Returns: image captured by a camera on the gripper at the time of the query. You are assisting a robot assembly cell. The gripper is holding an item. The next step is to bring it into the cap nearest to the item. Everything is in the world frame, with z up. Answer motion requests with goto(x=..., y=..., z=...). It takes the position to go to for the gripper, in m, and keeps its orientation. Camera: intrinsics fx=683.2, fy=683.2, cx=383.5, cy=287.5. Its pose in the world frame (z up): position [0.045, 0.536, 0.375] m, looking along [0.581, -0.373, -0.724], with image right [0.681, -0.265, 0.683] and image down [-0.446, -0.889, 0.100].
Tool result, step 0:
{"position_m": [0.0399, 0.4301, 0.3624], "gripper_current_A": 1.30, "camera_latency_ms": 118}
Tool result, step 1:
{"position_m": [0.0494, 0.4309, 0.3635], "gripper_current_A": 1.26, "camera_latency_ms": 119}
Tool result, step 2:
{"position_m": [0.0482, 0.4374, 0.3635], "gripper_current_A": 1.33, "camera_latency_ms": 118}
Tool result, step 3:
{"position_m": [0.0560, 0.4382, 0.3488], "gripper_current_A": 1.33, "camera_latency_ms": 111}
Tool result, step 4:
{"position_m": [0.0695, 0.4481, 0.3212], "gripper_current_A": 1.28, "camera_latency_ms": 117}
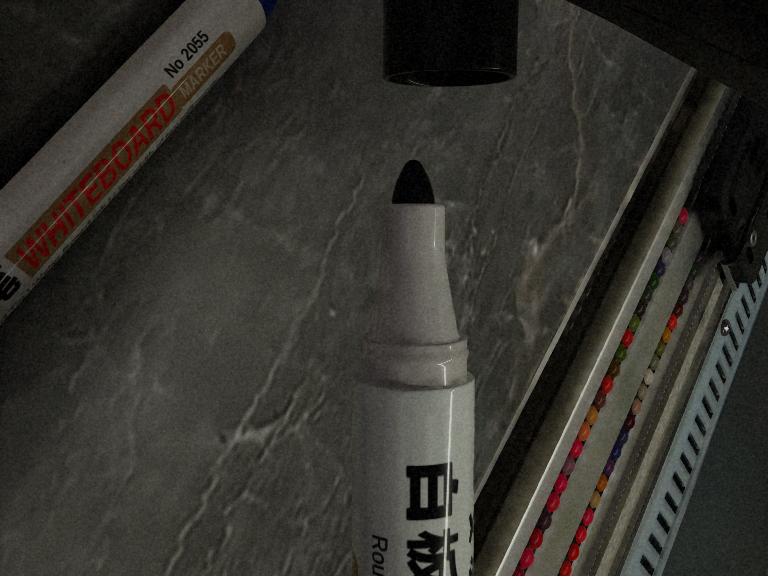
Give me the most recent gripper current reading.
1.28 A
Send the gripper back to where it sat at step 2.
goto(x=0.0482, y=0.4374, z=0.3635)
